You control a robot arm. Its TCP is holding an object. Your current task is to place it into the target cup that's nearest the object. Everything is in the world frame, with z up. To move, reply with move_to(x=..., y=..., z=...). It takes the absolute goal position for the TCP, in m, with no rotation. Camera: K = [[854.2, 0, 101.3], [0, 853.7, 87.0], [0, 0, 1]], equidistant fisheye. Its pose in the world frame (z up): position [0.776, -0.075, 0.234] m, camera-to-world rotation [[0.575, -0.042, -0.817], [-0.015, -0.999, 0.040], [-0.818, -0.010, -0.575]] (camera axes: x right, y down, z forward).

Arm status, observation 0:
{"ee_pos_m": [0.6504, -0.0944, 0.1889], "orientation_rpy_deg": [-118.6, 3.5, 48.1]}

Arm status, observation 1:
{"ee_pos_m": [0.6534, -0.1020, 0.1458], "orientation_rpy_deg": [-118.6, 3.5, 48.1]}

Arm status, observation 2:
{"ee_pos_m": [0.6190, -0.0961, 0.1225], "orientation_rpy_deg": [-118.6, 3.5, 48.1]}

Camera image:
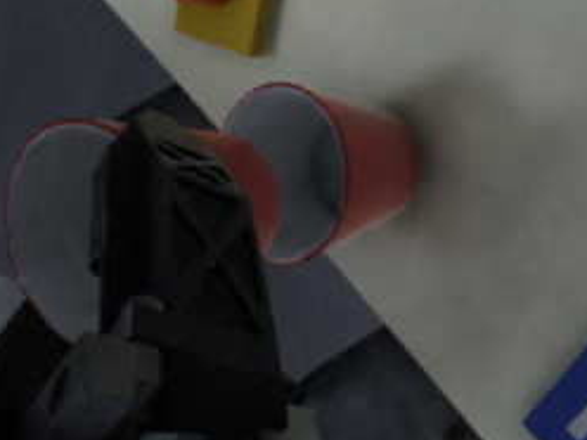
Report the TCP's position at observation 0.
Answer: [0.6504, -0.0944, 0.1889]

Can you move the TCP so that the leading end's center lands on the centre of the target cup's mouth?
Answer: move_to(x=0.6070, y=-0.0918, z=0.0894)

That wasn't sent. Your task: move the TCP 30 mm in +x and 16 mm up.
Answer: move_to(x=0.6490, y=-0.0961, z=0.1385)
